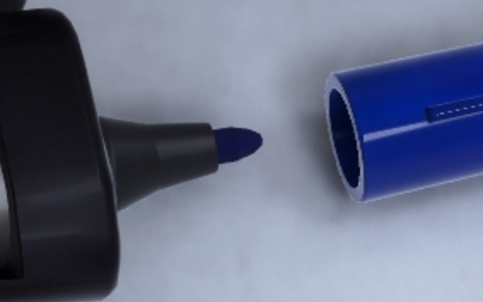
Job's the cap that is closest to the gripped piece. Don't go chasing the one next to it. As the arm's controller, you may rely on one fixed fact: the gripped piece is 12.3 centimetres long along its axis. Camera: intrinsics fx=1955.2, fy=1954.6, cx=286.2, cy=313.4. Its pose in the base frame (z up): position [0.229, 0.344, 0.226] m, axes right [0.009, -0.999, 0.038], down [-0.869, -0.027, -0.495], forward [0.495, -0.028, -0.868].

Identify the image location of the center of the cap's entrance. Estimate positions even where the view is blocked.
(344, 138)
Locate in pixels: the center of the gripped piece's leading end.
(262, 139)
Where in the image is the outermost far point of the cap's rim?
(333, 140)
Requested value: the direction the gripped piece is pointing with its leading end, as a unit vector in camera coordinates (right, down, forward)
[0.95, -0.18, 0.24]
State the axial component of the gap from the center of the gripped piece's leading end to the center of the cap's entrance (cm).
1.1 cm
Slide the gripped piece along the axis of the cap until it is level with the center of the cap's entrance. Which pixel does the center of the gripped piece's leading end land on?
(342, 121)
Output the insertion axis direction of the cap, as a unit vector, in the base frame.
[0.29, -0.96, 0.00]
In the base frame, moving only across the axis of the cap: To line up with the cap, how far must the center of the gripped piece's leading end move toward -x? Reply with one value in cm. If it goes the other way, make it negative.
+0.1
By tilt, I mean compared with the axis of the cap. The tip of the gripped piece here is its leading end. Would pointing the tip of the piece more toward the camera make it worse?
No
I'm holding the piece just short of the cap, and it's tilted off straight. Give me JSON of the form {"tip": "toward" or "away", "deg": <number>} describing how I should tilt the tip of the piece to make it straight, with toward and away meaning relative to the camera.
{"tip": "toward", "deg": 4}
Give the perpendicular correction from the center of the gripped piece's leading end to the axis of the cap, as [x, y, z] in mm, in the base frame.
[-1.3, -0.4, -2.0]
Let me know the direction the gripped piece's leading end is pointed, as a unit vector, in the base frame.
[0.28, -0.96, -0.08]
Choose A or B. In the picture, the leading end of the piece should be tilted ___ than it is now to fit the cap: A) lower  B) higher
B
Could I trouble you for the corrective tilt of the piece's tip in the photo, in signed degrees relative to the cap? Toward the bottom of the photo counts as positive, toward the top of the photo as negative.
-3°
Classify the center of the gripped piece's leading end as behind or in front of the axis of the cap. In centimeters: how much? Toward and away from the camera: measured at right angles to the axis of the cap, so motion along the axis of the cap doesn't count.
in front, 0.1 cm
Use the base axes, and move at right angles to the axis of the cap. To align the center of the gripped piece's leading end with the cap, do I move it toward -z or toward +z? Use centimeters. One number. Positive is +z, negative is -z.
-0.2
